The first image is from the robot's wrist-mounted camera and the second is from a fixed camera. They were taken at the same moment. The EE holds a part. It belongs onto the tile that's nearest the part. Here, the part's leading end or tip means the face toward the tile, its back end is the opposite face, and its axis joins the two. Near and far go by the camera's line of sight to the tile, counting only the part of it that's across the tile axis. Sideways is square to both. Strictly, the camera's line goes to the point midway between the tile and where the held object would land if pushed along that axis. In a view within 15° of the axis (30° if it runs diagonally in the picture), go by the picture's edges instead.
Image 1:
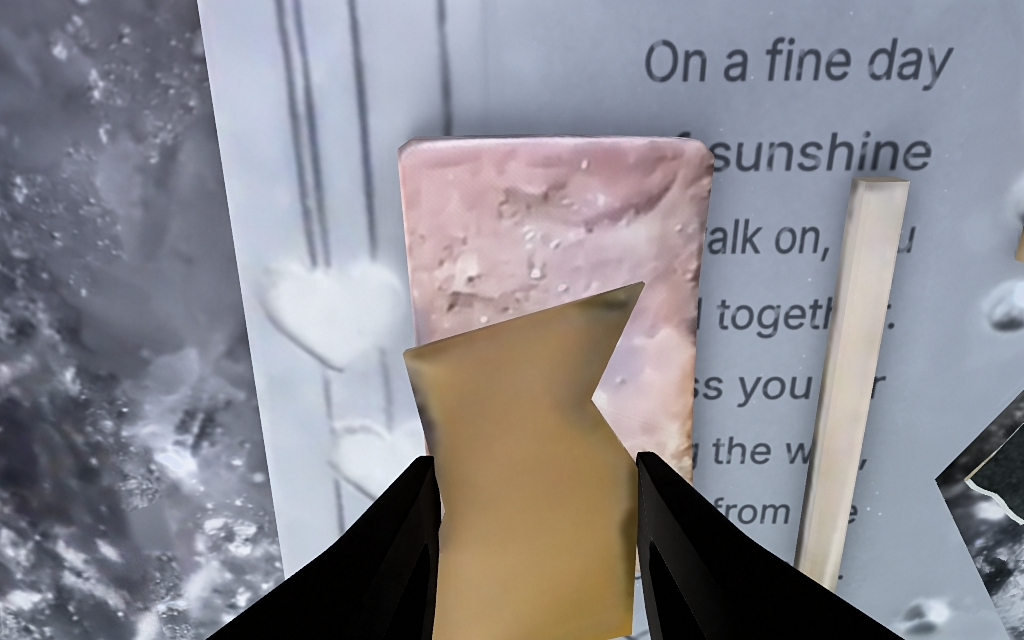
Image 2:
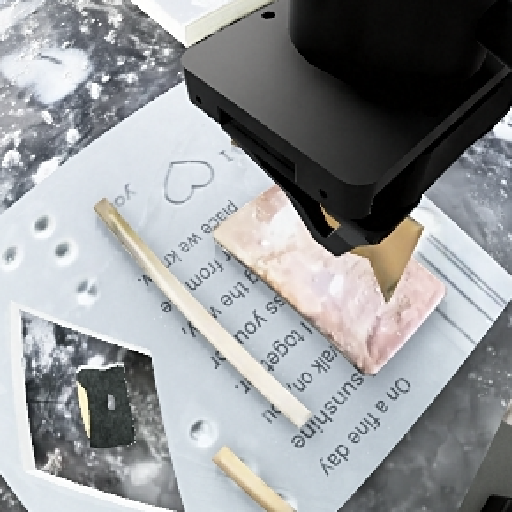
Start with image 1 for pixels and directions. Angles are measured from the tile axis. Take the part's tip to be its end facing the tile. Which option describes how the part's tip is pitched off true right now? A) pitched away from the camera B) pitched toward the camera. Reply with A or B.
A

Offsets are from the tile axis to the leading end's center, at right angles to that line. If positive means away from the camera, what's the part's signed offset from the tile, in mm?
-0.9 mm

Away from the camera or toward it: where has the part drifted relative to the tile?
Toward it

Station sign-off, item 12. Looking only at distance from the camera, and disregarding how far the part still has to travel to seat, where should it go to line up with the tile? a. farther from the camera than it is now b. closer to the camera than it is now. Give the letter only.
a

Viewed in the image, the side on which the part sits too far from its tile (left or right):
Left

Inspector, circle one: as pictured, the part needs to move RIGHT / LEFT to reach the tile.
Right

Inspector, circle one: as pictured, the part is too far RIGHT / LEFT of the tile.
Left
